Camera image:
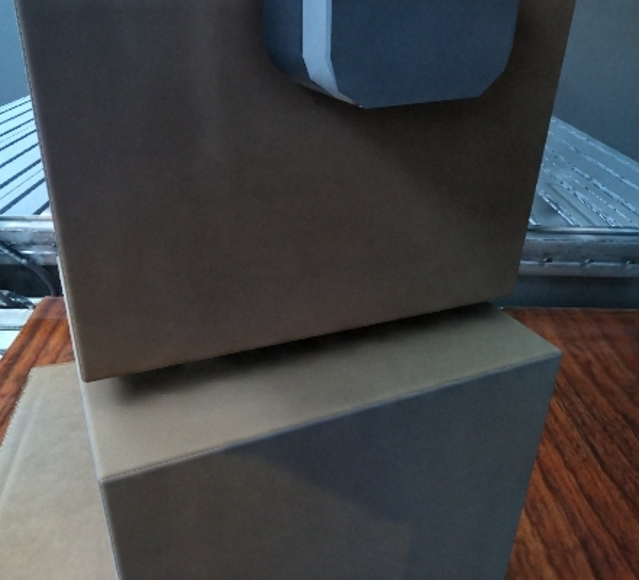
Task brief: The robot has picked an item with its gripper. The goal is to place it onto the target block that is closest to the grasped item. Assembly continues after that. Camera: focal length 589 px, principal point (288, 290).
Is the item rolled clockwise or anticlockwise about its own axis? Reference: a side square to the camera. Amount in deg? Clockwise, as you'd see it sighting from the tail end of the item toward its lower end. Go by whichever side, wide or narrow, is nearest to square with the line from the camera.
anticlockwise, 19°
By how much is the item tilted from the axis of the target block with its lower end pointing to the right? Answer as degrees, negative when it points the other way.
-1
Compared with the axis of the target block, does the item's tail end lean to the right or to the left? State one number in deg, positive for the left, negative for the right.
-1
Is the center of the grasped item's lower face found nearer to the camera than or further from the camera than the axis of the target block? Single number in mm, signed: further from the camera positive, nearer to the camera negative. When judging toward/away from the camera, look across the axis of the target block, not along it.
+10.5
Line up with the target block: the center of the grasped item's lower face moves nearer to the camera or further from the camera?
nearer
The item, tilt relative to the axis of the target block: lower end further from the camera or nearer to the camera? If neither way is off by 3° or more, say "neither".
neither
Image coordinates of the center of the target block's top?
(273, 294)
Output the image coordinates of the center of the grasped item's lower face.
(252, 248)
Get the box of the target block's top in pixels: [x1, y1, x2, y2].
[54, 209, 567, 483]
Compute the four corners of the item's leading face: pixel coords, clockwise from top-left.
(53, 211), (335, 181), (514, 297), (81, 386)
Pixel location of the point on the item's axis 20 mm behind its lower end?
(251, 128)
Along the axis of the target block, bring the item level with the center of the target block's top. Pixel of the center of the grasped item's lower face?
(252, 266)
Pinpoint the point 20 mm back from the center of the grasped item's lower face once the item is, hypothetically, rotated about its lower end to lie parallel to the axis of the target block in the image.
(248, 128)
